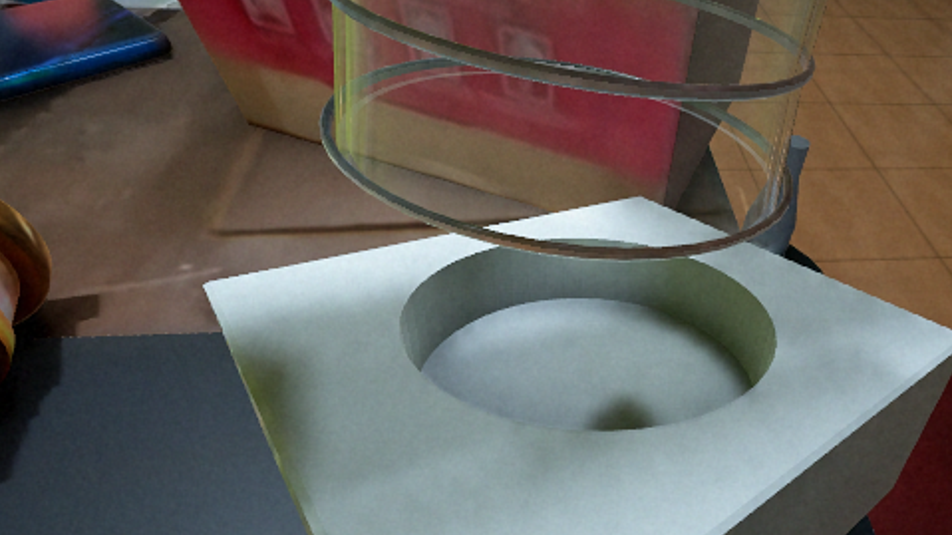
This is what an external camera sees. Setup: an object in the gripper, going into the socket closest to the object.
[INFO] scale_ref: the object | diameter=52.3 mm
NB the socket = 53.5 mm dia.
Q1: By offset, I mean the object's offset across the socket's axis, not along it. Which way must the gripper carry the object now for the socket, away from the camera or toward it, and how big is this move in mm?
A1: Away from the camera, 2.6 mm.

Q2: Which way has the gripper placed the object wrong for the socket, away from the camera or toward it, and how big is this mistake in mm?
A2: Toward the camera, 2.6 mm.

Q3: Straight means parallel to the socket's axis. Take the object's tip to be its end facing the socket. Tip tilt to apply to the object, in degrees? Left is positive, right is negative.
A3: -4.7°

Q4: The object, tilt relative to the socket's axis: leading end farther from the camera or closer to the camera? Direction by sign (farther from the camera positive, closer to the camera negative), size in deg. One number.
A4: 8.8

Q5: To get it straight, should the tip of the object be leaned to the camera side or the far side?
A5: Lean it 8.8° to the camera side.

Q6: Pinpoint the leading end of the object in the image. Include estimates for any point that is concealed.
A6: (572, 142)

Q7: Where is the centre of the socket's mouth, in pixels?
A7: (593, 307)

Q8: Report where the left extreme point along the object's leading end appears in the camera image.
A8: (337, 107)

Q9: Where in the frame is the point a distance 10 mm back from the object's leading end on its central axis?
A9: (581, 48)

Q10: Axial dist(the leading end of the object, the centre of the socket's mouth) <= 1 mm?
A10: no

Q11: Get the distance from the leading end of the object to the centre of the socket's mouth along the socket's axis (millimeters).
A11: 23.6

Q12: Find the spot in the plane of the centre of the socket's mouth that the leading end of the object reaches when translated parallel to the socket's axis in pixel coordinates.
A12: (569, 315)

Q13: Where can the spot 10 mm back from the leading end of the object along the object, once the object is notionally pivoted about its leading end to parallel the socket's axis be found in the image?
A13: (574, 45)
